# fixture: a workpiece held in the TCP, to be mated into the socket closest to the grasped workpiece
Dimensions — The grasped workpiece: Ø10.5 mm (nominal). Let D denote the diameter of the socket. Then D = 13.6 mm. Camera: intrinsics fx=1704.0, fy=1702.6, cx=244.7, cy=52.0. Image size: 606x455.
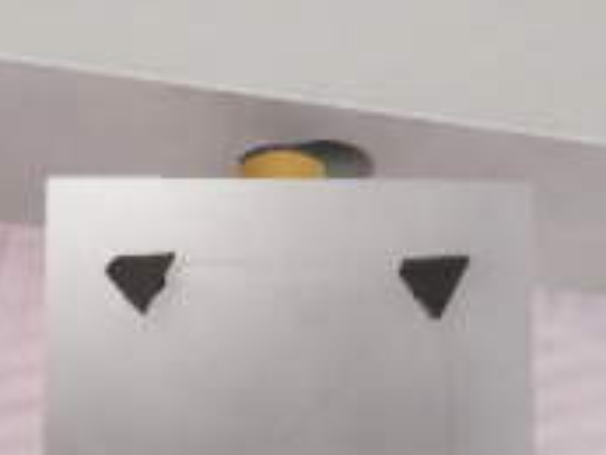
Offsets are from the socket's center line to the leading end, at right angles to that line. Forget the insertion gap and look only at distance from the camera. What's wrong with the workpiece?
Too close to the camera.
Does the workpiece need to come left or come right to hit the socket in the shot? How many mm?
Right, 5 mm
